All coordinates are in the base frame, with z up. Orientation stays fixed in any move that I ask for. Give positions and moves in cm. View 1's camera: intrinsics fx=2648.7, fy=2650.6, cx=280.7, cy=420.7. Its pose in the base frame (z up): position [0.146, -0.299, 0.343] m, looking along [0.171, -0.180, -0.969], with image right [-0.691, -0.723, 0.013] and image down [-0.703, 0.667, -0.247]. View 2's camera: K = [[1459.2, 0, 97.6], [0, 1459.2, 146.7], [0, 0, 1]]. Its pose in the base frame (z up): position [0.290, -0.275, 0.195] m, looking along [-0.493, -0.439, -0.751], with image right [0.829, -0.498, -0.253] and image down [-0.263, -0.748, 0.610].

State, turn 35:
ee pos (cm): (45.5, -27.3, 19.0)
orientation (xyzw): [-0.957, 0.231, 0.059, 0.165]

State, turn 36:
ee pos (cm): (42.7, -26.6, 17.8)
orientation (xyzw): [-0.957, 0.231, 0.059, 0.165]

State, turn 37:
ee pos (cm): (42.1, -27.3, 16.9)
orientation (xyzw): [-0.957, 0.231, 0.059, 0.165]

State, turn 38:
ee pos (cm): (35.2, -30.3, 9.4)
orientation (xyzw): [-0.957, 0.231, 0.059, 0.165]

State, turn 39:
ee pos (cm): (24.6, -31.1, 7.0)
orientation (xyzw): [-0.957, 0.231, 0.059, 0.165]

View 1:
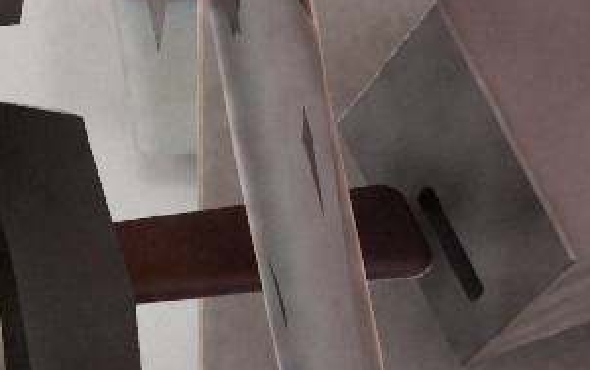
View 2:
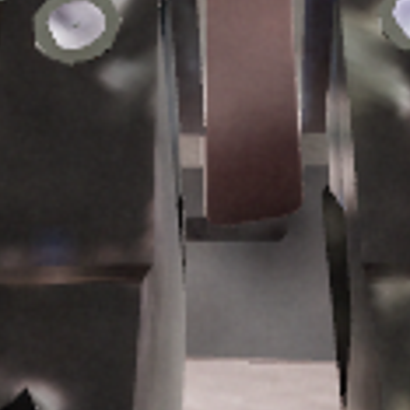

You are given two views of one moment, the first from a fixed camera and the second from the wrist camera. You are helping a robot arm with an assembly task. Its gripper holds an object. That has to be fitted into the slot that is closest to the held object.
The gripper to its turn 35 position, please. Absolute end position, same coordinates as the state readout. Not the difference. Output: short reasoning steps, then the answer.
Now at (24.6, -31.1, 7.0)
Move by (20.9, 3.8, 12.0)
x: 24.6 + 20.9 = 45.5
y: -31.1 + 3.8 = -27.3
z: 7.0 + 12.0 = 19.0
Final answer: (45.5, -27.3, 19.0)
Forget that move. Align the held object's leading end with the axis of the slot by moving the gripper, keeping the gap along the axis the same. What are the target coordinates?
(24.3, -31.0, 7.1)
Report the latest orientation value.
[-0.957, 0.231, 0.059, 0.165]
